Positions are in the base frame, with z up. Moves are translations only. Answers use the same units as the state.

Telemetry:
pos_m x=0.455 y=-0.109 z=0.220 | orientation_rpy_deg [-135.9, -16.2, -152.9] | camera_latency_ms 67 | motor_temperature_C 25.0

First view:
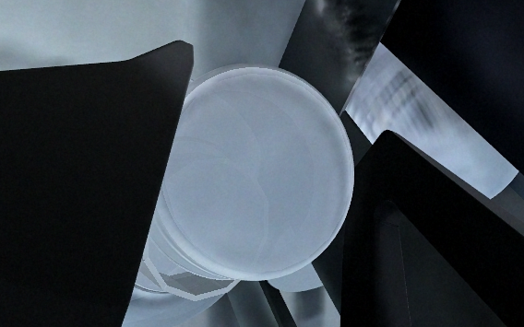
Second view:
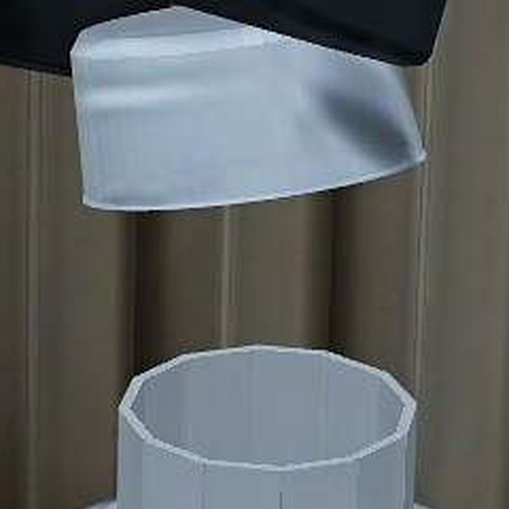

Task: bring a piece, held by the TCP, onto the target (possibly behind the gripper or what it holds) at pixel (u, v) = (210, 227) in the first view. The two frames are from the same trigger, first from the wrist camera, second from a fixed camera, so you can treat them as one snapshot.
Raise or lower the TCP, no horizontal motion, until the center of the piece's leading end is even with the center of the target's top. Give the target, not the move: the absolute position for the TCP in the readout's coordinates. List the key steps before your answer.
Now at x=0.455 y=-0.109 z=0.220
Move by x=0.000 y=0.000 z=-0.023
x: 0.455 + 0.000 = 0.455
y: -0.109 + 0.000 = -0.109
z: 0.220 - 0.023 = 0.197
Final answer: x=0.455 y=-0.109 z=0.197
